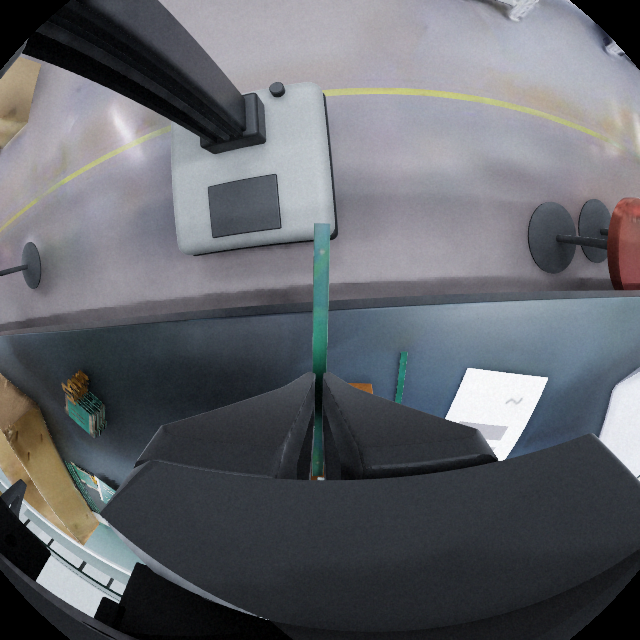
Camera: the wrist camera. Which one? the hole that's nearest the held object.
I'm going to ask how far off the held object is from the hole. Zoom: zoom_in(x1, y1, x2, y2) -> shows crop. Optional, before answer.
zoom_in(260, 420, 360, 520)
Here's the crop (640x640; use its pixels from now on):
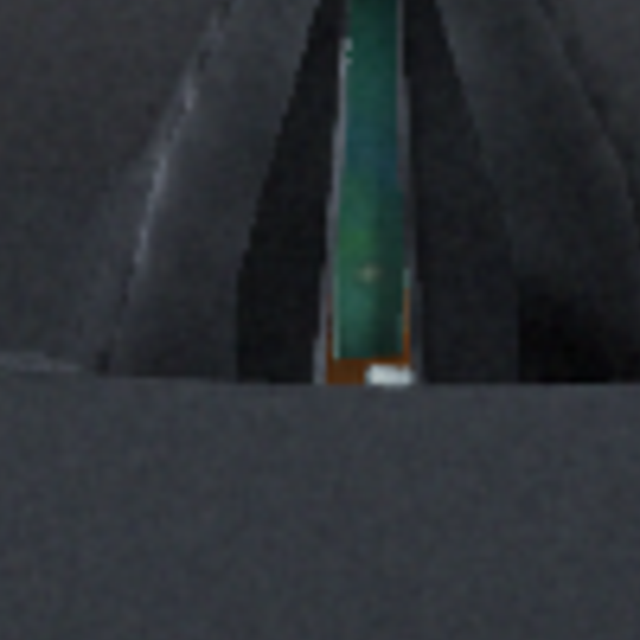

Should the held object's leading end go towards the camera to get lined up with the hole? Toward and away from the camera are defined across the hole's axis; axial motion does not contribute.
Yes

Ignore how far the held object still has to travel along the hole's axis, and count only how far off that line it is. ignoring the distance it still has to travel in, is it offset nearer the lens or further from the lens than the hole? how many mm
further from the lens, 2 mm

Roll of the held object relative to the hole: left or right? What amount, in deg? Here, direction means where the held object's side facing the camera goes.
Can't tell exactly from this view: somewhere between 8° left and 22° right. I'd look again from closer, or from another side.

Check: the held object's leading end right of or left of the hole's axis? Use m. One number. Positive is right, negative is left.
-0.003

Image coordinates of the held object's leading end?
[368, 352]

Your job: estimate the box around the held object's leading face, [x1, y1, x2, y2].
[333, 345, 402, 359]

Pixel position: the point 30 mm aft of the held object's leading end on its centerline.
[373, 56]

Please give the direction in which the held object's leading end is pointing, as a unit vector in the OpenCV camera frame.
[-0.02, 0.95, 0.31]

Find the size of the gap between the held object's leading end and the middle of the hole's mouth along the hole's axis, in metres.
0.001 m

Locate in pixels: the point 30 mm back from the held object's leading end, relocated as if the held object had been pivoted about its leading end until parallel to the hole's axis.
[372, 55]

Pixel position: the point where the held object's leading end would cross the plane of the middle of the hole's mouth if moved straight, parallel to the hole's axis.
[368, 357]
